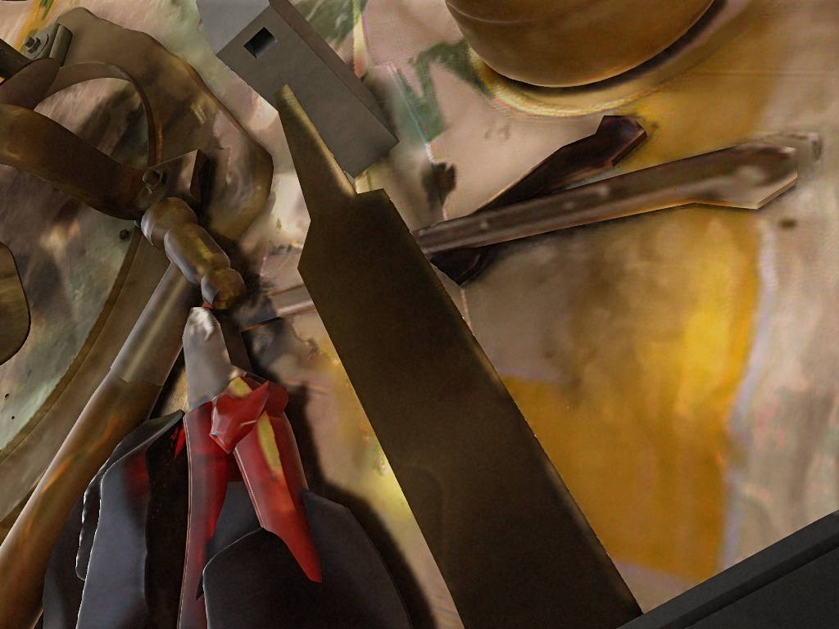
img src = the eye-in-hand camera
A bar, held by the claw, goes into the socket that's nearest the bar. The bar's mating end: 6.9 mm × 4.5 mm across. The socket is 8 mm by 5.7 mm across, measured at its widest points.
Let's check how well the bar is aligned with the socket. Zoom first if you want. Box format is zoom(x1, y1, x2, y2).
zoom(170, 0, 390, 220)
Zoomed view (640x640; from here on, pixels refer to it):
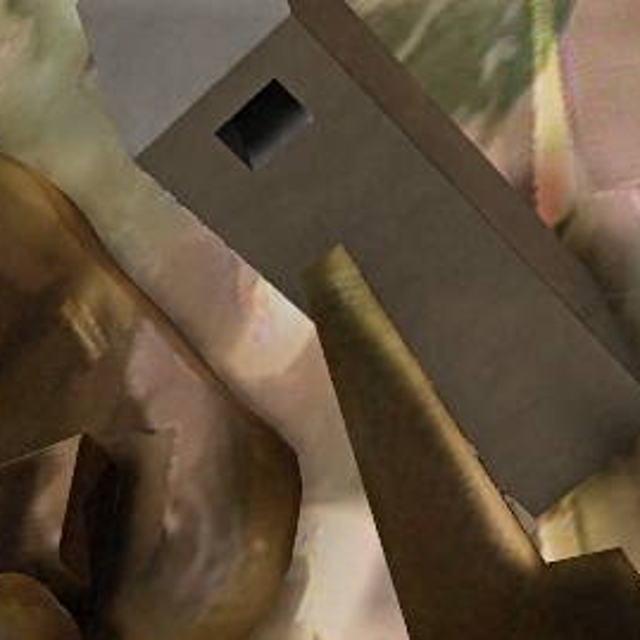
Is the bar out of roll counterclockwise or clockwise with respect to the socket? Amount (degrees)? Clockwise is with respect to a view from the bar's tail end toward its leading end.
clockwise, 10°
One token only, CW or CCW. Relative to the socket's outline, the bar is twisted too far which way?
CW
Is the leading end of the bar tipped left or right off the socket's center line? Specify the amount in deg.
left, 1°
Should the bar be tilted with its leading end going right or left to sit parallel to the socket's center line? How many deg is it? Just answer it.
right, 1°
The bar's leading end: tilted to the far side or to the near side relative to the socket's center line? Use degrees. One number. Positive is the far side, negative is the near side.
1
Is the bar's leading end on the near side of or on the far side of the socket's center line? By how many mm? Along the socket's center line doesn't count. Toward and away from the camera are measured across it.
far side, 4.7 mm
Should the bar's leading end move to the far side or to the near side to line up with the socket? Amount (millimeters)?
near side, 4.7 mm
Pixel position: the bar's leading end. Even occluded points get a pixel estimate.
[332, 274]
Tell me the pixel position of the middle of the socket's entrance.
[264, 126]
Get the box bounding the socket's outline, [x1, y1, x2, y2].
[213, 77, 314, 173]
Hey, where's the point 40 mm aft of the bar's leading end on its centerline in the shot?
[457, 544]
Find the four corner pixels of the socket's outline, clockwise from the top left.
[213, 134], [274, 77], [314, 118], [254, 173]
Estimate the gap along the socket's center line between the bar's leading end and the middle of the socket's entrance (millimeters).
18.9 mm
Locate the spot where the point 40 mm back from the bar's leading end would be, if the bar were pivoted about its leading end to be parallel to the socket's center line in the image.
[452, 551]
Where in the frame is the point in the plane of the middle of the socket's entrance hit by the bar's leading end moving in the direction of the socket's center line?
[285, 166]
